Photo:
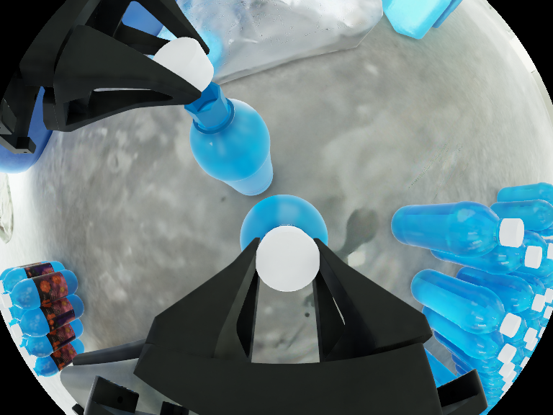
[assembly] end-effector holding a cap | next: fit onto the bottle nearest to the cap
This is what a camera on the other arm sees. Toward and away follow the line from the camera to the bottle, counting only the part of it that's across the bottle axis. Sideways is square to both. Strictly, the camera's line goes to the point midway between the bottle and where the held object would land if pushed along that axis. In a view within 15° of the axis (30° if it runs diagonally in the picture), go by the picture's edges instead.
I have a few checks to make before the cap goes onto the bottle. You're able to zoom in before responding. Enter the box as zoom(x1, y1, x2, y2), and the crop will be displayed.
zoom(160, 50, 260, 150)
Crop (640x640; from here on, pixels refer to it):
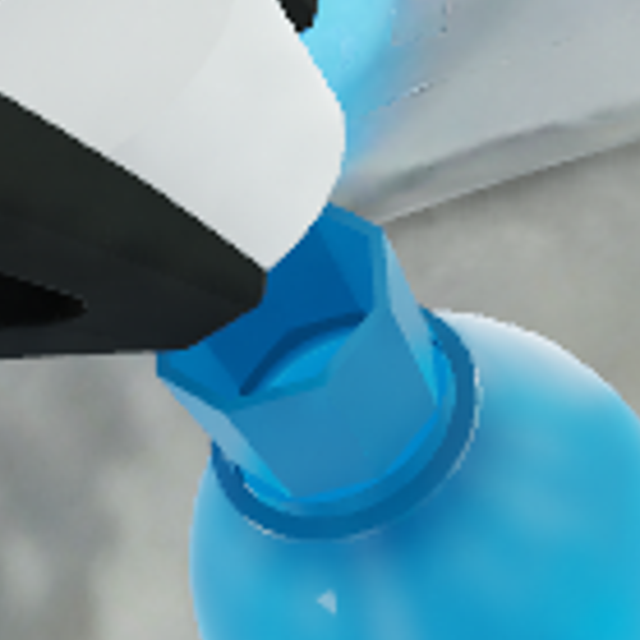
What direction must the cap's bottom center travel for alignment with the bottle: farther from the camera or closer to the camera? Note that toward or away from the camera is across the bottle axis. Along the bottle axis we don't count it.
Closer
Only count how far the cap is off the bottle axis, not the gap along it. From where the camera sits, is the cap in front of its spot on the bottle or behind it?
behind
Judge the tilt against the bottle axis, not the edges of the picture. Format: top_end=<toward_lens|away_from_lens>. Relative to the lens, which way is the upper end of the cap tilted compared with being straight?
top_end=toward_lens
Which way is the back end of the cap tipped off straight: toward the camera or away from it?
The back end is tipped toward the camera.
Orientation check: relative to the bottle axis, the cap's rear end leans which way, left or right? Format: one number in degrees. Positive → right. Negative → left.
-5
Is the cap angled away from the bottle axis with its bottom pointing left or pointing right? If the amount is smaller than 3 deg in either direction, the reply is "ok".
Right
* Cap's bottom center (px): [195, 179]
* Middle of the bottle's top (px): [268, 298]
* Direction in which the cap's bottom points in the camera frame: [0.06, -0.05, 1.00]
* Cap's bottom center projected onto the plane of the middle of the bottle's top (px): [218, 215]
